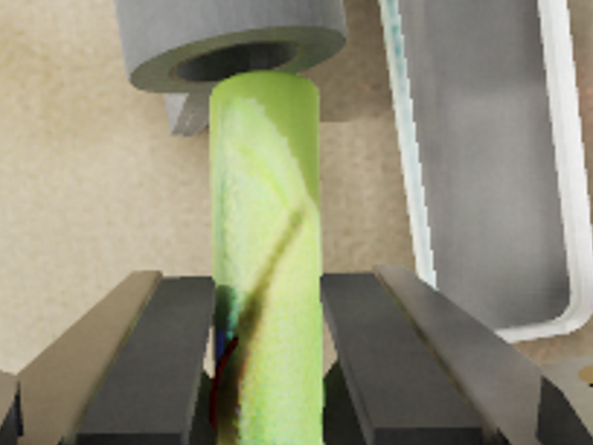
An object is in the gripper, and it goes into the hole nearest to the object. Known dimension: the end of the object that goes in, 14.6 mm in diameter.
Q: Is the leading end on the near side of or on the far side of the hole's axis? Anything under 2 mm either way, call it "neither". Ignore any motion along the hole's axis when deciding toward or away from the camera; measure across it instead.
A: Far side

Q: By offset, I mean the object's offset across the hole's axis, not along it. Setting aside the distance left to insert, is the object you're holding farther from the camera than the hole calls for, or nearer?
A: Farther

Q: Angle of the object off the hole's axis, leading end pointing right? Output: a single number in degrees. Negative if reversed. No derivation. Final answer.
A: +8

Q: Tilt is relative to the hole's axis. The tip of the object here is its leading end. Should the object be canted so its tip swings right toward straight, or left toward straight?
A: Left

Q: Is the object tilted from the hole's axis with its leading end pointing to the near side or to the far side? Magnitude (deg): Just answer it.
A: Far side, 11 deg

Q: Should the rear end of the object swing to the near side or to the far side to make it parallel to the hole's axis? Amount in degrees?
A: Far side, 11 deg

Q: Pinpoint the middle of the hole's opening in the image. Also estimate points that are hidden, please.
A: (236, 63)

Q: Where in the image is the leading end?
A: (264, 91)

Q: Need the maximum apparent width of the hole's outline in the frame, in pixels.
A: 123 px

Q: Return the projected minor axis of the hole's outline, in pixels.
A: 31 px

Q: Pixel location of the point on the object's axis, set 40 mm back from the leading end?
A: (268, 385)

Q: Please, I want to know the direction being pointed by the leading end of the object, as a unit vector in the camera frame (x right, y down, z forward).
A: [-0.01, -1.00, 0.02]

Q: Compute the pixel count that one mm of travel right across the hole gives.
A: 7.7

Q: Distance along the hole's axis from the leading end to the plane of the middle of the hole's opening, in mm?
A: 3.0 mm

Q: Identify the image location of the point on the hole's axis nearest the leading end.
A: (240, 87)

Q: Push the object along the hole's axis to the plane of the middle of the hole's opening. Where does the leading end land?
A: (260, 68)
